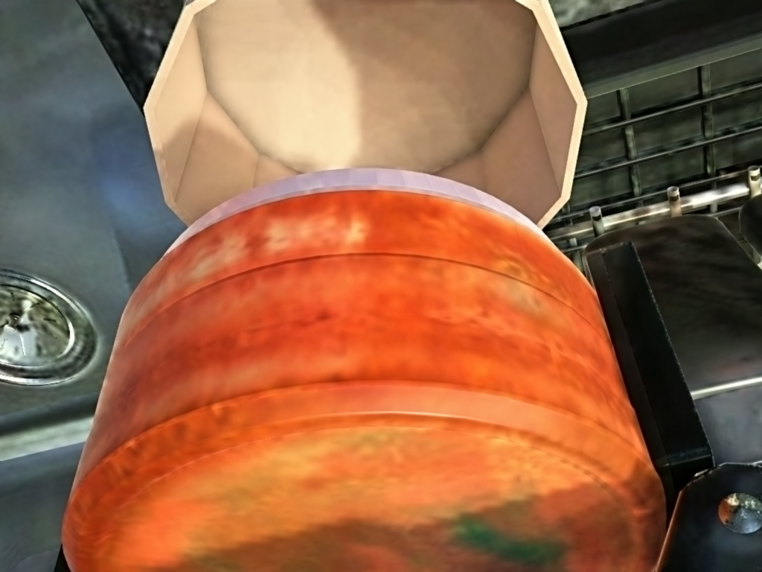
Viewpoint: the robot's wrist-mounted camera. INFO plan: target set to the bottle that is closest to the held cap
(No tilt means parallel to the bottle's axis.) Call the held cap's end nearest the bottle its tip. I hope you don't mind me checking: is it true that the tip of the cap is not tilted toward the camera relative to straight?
No
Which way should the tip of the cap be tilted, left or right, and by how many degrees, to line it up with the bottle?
Right, 2 degrees
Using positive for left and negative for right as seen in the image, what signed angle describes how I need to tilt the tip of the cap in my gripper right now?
-2°
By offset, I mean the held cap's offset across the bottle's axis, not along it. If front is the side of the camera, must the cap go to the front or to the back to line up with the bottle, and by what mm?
To the front, 23.2 mm.
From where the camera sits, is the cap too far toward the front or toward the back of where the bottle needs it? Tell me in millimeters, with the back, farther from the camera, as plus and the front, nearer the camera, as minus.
+23.2 mm
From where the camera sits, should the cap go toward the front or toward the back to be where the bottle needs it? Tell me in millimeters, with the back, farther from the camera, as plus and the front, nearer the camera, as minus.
-23.2 mm
